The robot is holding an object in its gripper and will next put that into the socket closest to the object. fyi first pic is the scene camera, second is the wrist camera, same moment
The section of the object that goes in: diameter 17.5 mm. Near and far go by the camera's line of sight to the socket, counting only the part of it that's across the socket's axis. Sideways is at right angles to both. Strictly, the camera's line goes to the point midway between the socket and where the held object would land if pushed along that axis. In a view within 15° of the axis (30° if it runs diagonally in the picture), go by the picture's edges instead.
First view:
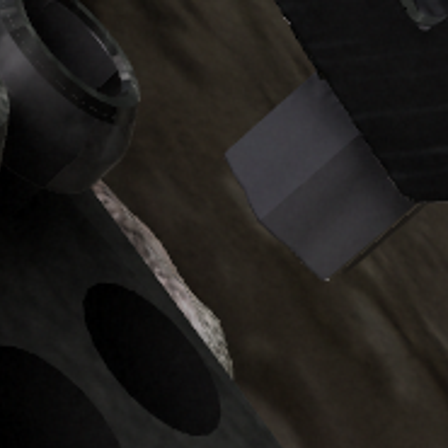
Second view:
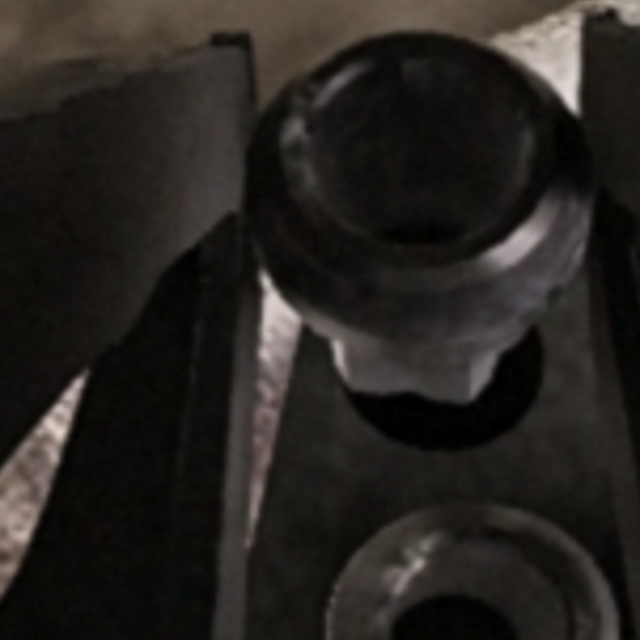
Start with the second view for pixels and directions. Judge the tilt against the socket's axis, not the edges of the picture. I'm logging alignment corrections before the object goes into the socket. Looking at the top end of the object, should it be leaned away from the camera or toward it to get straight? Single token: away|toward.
away

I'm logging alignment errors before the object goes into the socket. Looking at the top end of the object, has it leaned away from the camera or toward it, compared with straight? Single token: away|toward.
toward

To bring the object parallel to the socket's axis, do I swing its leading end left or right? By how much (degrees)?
left, 4 degrees

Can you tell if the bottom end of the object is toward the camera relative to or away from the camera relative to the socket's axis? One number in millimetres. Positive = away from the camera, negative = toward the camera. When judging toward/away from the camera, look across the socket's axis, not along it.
-3

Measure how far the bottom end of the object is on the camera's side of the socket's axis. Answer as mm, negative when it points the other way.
3
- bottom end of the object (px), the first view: [285, 215]
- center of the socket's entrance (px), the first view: [152, 359]
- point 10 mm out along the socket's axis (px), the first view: [224, 298]
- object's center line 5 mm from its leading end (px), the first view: [324, 182]
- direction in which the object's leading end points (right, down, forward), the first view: [-0.71, 0.58, 0.39]
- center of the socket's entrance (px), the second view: [440, 356]
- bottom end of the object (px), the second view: [421, 307]
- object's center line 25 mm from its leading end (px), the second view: [418, 168]
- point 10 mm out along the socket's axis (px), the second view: [451, 319]
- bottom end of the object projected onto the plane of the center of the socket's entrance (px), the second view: [406, 378]
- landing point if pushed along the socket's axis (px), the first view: [148, 332]

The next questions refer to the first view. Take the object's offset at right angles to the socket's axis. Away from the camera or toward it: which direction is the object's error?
Away from the camera.

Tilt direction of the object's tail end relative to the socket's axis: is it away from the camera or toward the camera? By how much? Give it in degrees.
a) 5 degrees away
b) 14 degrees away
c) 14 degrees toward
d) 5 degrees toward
a
